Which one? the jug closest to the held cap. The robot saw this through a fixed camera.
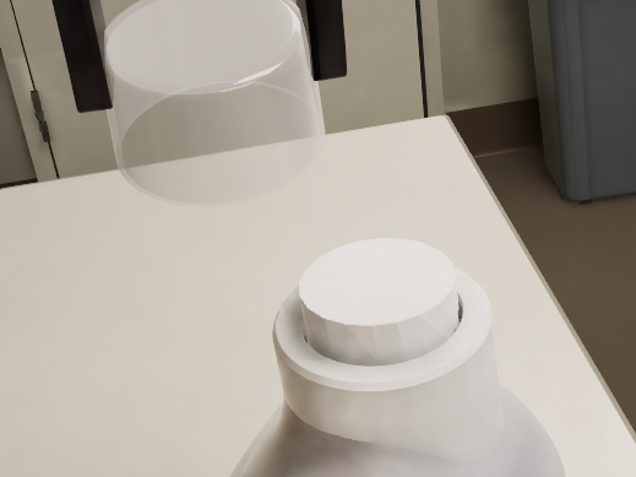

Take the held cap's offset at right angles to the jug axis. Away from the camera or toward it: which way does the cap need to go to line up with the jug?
away
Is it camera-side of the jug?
Yes.
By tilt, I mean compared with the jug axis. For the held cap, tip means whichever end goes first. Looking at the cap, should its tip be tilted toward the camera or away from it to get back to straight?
toward
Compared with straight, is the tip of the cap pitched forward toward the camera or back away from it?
The tip is pitched back away from the camera.
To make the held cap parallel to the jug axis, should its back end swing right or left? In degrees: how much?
left, 1 degree
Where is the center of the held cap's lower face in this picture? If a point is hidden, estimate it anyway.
x=221, y=140
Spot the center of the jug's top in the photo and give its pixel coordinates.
x=376, y=278
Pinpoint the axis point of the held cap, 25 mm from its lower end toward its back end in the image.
x=204, y=39
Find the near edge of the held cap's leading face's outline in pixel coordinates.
x=224, y=206
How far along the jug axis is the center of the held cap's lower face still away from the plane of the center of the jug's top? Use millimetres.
51 mm
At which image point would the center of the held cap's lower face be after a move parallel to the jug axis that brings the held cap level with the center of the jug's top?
x=255, y=331
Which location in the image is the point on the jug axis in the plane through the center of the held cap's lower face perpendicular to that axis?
x=357, y=93
